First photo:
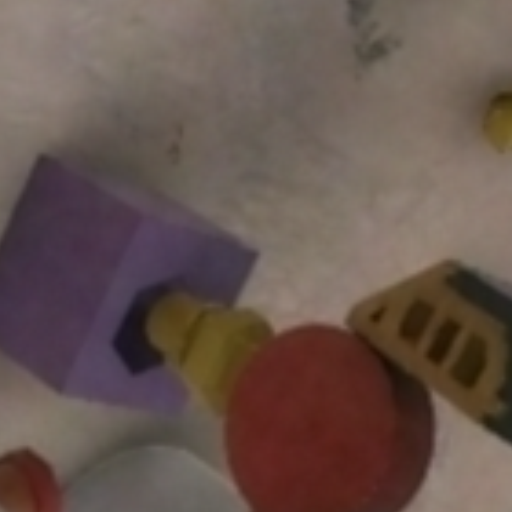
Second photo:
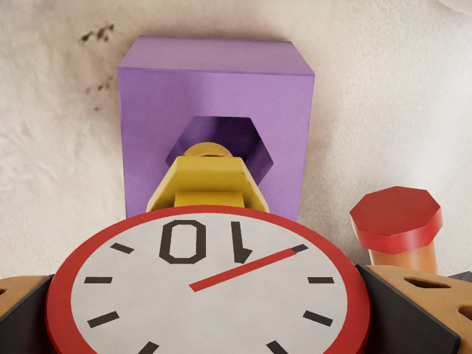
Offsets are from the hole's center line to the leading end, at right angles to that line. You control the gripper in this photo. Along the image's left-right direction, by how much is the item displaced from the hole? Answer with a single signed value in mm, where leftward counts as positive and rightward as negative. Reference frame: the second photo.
+3.3 mm

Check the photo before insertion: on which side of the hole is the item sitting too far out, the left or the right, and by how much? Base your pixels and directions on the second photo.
The left, 3.3 mm
